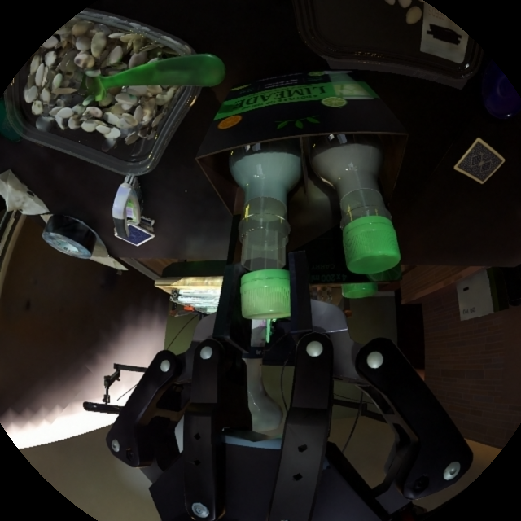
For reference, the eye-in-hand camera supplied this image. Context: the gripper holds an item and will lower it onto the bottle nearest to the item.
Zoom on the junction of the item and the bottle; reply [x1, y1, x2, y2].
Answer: [220, 240, 320, 340]
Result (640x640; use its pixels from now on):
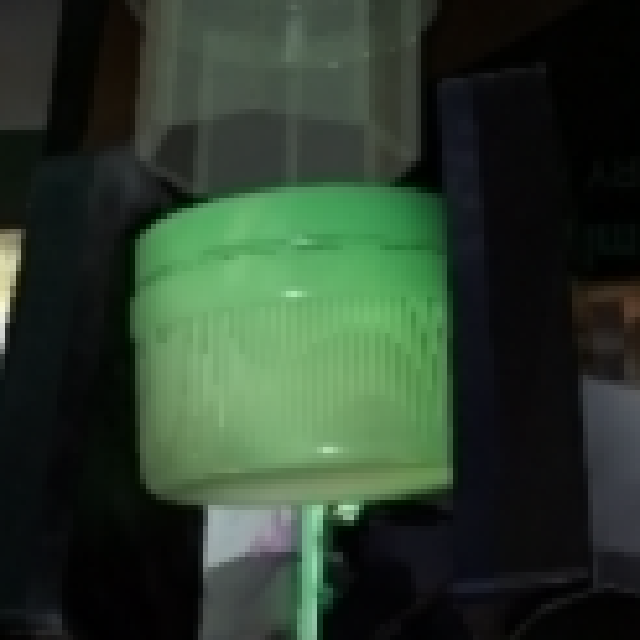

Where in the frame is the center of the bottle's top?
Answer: [273, 159]

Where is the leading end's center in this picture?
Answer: [309, 242]

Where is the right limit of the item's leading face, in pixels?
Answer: [482, 231]

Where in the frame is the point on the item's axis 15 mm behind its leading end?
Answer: [323, 449]

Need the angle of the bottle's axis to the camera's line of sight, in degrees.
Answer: 69 degrees

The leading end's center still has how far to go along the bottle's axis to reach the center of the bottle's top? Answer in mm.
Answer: 6 mm

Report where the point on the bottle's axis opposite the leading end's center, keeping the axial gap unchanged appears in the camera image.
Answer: [270, 233]

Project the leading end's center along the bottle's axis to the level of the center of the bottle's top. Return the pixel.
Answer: [312, 169]

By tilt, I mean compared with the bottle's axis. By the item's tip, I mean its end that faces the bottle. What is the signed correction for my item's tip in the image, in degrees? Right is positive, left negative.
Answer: 6°

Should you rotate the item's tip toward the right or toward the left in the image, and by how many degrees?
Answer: Toward the right, 6°

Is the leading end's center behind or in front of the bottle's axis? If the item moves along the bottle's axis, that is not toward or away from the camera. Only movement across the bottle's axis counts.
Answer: behind

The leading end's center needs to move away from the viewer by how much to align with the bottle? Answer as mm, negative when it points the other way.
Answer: -2

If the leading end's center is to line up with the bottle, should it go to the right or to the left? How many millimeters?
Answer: left, 3 mm
